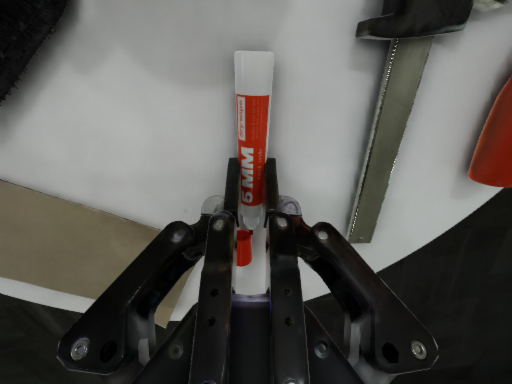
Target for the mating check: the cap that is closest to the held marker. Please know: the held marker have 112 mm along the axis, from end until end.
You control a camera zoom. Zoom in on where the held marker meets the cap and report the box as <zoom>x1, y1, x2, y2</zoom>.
<zoom>210, 190, 310, 290</zoom>
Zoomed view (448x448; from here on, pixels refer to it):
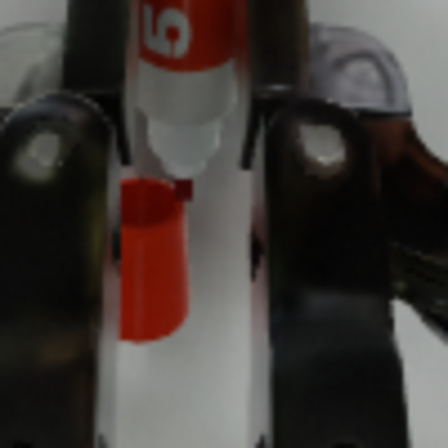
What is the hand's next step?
Swing the held marker's rear end 5° farther from the camera, pivoting on its leading end. Move the held marker 7 mm left and 2 mm farther from the camera. Then guide it straight in.
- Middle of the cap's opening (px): [141, 203]
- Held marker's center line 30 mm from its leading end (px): [185, 46]
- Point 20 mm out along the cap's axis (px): [142, 104]
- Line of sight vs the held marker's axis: 46°
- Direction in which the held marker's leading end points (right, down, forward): [-0.03, 0.84, 0.54]
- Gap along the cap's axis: 3 mm
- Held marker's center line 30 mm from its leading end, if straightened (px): [189, 36]
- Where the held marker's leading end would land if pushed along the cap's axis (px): [182, 210]
